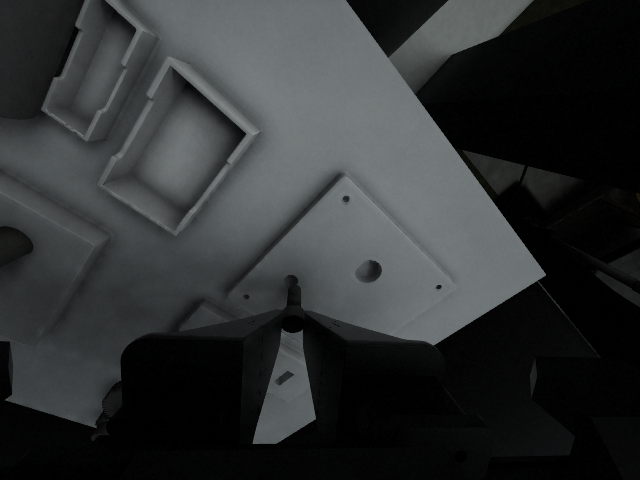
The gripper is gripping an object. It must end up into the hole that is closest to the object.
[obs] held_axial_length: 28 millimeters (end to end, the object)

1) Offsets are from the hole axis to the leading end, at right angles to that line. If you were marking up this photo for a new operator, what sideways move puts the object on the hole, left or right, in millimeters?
Left, 2.8 mm
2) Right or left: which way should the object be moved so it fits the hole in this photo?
left
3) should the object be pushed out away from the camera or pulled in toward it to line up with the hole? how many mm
pulled in toward the camera, 2.6 mm
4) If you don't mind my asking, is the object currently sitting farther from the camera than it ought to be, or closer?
farther
